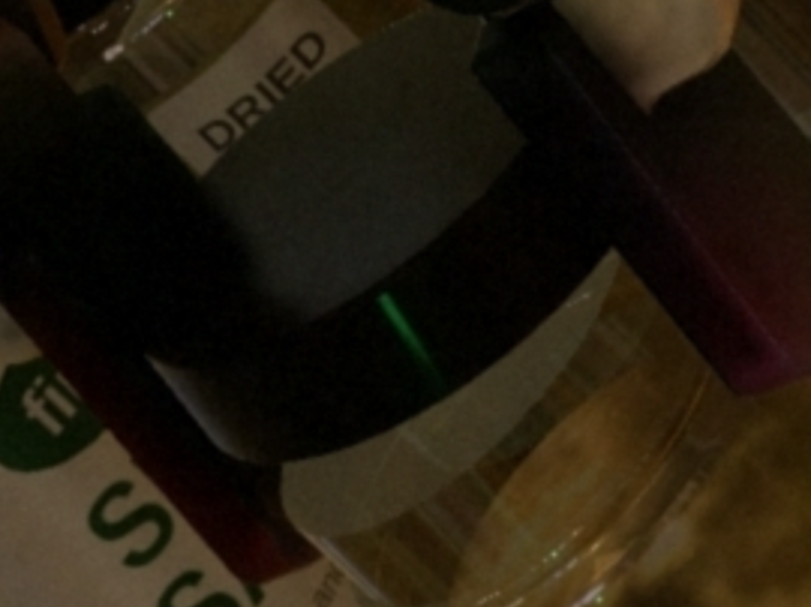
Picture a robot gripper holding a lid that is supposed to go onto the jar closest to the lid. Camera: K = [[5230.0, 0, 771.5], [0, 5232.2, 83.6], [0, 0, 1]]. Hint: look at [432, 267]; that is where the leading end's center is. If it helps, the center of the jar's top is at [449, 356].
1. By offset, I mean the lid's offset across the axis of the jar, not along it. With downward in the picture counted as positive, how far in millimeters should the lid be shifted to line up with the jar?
+4.1 mm
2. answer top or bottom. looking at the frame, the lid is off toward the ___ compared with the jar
top
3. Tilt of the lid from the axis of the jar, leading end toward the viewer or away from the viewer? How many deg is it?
away, 1°
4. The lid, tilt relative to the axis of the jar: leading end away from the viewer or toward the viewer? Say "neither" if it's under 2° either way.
neither
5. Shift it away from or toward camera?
Toward
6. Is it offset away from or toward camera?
Away
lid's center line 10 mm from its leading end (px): [358, 174]
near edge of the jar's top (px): [518, 423]
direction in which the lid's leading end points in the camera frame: [0.54, 0.73, 0.42]
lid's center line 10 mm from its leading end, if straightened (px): [346, 184]
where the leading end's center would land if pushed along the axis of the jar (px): [478, 312]
